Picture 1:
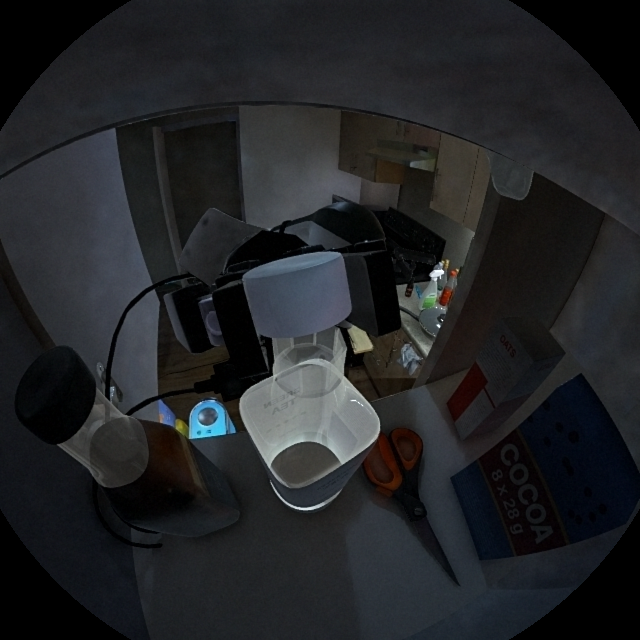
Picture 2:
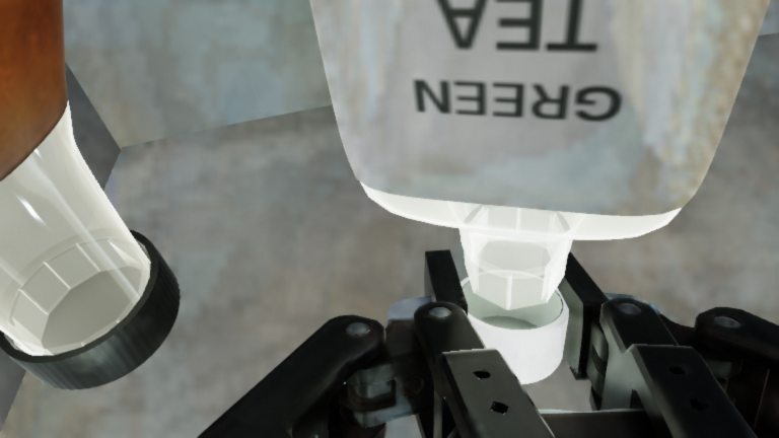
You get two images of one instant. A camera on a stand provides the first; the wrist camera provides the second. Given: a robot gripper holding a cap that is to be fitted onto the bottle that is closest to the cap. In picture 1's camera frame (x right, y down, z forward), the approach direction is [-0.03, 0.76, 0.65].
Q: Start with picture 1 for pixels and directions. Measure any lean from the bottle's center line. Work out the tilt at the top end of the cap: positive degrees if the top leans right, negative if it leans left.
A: -12.0°
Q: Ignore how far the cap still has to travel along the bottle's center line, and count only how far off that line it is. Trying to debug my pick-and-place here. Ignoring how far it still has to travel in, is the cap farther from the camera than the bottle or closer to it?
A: Farther
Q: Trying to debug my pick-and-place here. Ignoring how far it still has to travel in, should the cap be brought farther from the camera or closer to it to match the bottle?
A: Closer
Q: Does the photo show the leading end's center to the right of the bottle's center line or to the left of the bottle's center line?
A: left
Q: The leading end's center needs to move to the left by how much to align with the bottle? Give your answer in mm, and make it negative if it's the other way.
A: -1.6
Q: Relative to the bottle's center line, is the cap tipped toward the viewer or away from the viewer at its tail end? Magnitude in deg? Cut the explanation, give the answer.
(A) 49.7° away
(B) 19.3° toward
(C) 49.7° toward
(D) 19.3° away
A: D
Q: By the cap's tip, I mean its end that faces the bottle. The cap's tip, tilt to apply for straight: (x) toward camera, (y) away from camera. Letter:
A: y
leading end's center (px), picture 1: (303, 315)
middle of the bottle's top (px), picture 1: (308, 341)
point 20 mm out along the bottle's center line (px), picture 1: (308, 290)
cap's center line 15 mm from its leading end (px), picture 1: (292, 268)
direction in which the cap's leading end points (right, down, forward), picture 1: [0.19, 0.91, 0.37]
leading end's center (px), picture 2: (510, 298)
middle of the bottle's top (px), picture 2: (513, 269)
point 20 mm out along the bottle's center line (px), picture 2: (510, 312)
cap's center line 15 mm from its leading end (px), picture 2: (506, 343)
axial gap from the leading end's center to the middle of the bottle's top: 9.1 mm
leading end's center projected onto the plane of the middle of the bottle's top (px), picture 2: (511, 278)
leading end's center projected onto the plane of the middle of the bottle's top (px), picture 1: (303, 336)
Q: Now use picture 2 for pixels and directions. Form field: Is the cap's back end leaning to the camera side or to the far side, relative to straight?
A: The back end leans 22.5° to the camera side.
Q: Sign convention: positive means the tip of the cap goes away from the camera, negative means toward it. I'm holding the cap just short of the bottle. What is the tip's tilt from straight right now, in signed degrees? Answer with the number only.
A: 22.5
